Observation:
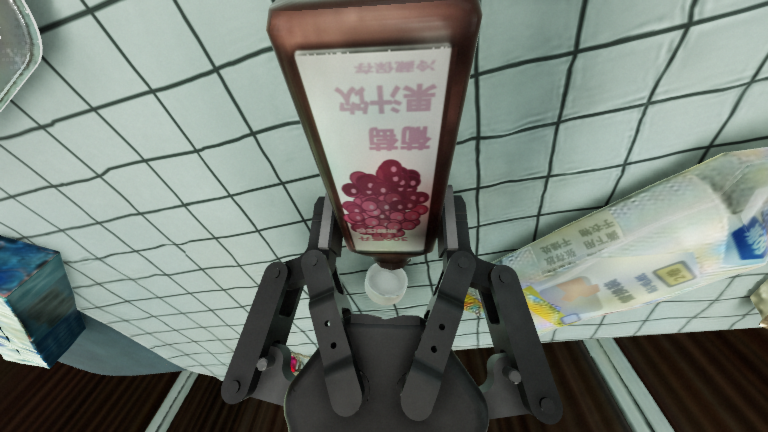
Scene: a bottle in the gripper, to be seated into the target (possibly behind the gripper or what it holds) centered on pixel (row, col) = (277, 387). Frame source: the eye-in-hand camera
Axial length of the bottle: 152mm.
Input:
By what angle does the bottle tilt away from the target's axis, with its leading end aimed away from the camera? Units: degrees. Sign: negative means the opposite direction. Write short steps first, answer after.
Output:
Leading end at [392, 251]
50 mm back along its center line: [389, 211]
If it were straight, that would be at [406, 199]
The difference has a component of 12.7 px towards the camera
At about 0.96 px/mm, that's 12.7 / 0.96 = 13.2 mm
Its rear end leans asin(13.2 / 50) = 15° that way, so its leading end points away from the camera
=> 15
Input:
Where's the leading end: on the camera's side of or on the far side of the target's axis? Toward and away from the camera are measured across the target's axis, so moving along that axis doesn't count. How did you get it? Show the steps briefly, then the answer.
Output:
Leading end at [392, 251], target at [387, 277]
Gap along the axis ≈ 39.0 mm
Pushed straight in, it lands at [384, 280]
Its miss has a component of 3.7 px towards the camera
Scale that way ≈ 0.95 px/mm
Offset = 3.7 / 0.95 = 3.9 mm
=> camera's side
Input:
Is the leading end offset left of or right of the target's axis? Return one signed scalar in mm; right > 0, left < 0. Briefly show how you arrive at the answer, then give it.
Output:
Leading end at [392, 251], target at [387, 277]
Gap along the axis ≈ 39.0 mm
Pushed straight in, it lands at [384, 280]
Its miss has a component of 1.8 px left
Scale that way ≈ 1.14 px/mm
Offset = 1.8 / 1.14 = 1.6 mm
=> -1.6
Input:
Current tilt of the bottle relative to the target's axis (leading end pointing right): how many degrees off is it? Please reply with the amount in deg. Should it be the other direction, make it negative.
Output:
9
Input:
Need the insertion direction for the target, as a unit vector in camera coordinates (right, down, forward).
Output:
[-0.16, 0.75, 0.64]
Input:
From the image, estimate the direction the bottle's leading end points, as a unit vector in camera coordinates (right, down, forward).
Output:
[0.06, 0.60, 0.80]
